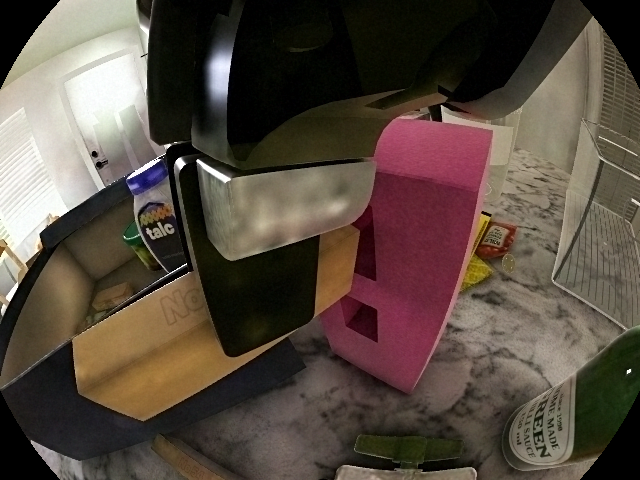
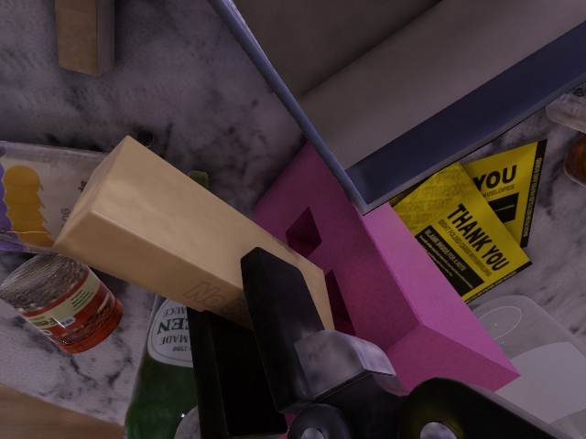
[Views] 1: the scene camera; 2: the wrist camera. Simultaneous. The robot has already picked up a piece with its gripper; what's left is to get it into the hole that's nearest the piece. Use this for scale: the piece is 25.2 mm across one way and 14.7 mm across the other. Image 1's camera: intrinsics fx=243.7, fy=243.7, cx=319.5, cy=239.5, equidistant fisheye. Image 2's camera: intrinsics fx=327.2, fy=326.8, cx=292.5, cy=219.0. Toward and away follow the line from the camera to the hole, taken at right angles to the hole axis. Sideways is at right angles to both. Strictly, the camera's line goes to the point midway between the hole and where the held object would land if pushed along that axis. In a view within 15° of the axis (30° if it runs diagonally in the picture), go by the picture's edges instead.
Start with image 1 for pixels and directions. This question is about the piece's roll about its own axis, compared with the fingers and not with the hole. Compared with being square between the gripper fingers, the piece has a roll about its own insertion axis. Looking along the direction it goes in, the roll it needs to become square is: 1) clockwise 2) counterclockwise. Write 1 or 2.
2
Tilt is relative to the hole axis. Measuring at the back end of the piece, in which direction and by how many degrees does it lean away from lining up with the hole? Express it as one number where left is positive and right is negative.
+12°
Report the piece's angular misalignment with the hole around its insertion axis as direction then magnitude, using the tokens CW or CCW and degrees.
CW 10
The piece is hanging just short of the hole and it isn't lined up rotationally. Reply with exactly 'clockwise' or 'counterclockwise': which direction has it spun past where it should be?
clockwise
